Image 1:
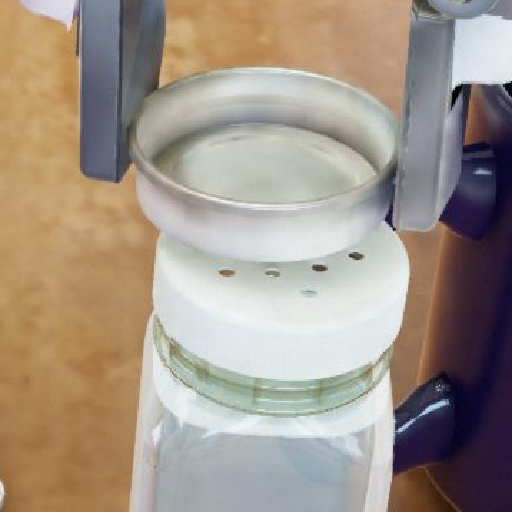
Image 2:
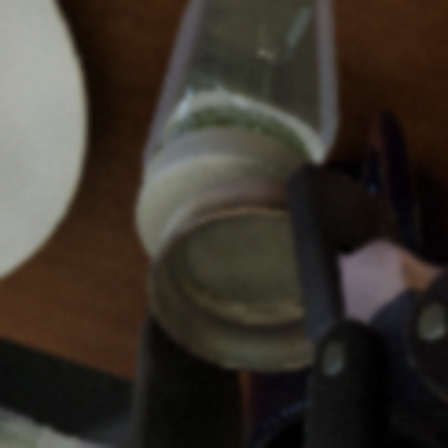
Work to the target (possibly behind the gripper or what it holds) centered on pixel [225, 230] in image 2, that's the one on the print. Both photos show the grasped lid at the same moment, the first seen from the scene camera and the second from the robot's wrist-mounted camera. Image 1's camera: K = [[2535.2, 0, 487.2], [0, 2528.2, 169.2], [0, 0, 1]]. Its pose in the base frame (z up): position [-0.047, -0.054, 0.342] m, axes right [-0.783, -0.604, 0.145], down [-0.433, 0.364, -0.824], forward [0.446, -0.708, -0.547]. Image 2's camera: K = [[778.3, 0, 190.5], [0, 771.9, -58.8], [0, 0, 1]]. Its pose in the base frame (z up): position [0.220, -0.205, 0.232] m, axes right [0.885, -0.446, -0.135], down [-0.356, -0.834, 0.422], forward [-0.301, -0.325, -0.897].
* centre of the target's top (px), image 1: [284, 250]
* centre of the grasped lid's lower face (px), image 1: [264, 193]
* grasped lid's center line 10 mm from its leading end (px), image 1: [266, 139]
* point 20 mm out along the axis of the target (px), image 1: [297, 146]
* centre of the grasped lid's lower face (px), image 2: [258, 252]
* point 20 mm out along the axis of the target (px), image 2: [216, 307]
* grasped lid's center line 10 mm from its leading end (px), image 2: [258, 290]
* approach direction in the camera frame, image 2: [0.13, -0.42, 0.90]
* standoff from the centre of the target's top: 6 mm
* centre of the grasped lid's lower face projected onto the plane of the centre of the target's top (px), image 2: [259, 230]
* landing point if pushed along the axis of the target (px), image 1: [260, 225]
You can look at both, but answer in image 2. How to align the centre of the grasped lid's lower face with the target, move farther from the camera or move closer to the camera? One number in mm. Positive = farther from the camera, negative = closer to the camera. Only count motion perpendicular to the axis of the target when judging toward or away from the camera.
2
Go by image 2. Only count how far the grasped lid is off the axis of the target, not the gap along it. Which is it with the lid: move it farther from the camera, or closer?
Move it farther from the camera, 2 mm.
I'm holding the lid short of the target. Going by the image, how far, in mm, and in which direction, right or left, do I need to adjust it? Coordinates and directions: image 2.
7 mm, left
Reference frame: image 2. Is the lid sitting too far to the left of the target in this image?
No
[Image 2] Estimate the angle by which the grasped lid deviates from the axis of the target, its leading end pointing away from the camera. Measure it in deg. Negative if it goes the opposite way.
2
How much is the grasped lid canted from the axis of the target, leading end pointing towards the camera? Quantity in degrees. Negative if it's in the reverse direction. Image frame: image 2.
-2
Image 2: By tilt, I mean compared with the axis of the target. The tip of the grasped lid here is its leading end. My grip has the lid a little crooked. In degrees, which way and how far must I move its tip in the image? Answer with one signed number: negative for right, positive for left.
-3°
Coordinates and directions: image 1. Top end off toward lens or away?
away
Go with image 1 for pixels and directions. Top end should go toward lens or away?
toward
